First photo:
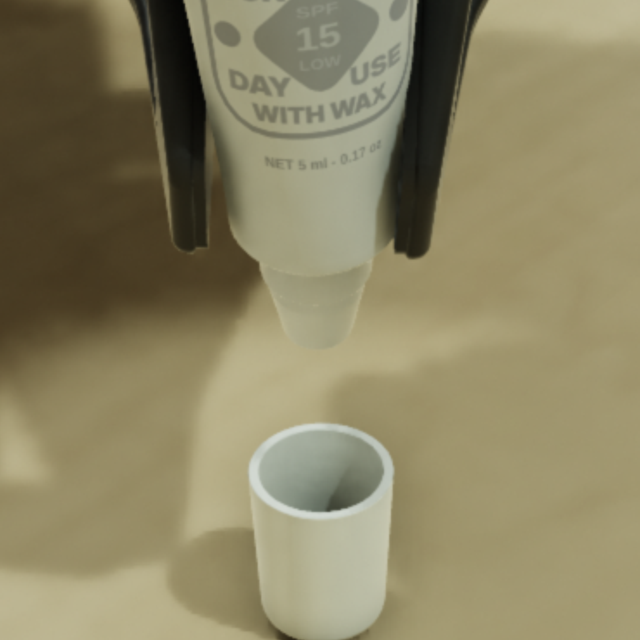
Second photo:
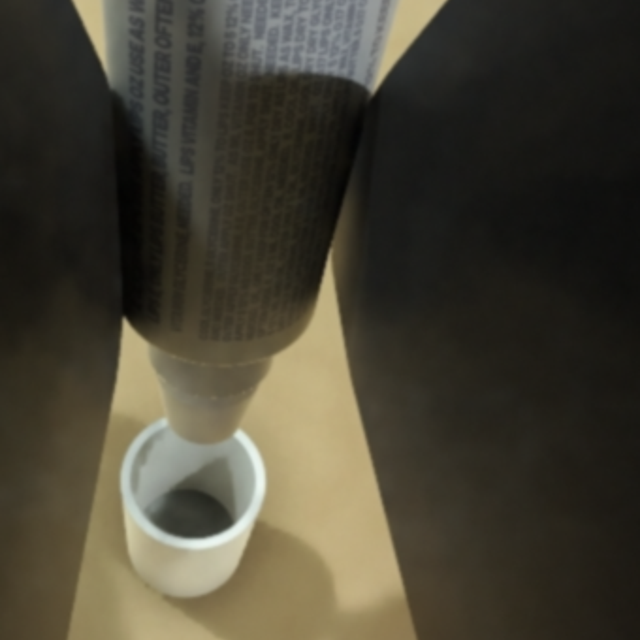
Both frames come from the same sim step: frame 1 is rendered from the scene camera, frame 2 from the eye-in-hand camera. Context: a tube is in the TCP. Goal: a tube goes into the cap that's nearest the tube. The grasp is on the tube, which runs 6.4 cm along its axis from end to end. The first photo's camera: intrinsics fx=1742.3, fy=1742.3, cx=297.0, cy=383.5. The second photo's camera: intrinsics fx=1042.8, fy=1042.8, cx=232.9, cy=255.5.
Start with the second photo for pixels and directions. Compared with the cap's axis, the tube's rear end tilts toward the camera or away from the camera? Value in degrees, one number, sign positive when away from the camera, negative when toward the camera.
12.4
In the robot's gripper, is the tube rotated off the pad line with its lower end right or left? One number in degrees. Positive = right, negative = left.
-3.4
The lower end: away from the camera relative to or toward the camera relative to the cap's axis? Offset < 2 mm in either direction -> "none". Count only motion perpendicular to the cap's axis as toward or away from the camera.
none
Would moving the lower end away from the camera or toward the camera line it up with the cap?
Away
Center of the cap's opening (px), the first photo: [320, 469]
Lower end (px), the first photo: [318, 326]
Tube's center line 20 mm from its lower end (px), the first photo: [311, 179]
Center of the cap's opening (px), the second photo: [193, 477]
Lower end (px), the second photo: [203, 417]
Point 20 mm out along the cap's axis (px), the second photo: [207, 387]
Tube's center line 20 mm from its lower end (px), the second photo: [222, 252]
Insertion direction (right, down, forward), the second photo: [-0.09, 0.57, 0.82]
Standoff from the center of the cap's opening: 0.017 m
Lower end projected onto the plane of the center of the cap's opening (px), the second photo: [192, 492]
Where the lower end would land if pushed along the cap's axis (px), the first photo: [322, 459]
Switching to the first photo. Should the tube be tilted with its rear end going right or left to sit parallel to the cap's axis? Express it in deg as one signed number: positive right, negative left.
0.5
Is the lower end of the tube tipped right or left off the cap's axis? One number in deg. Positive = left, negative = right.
-0.5
